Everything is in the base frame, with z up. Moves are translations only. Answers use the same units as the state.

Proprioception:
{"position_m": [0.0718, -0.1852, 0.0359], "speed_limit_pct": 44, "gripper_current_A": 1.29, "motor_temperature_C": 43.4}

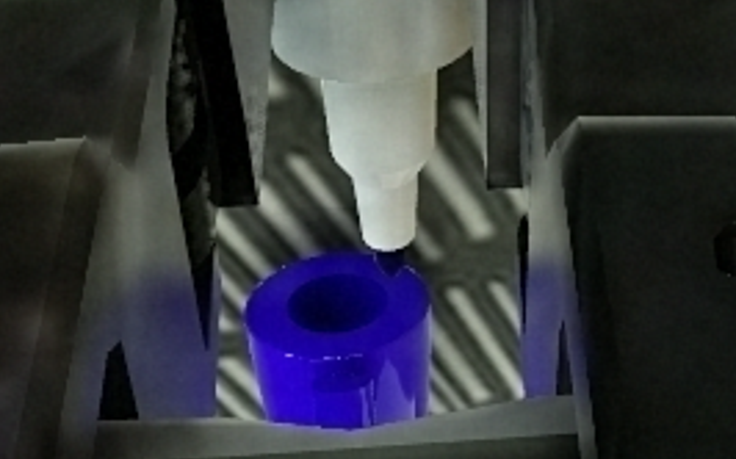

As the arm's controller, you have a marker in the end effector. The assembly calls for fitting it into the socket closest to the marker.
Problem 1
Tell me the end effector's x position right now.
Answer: 0.0718 m
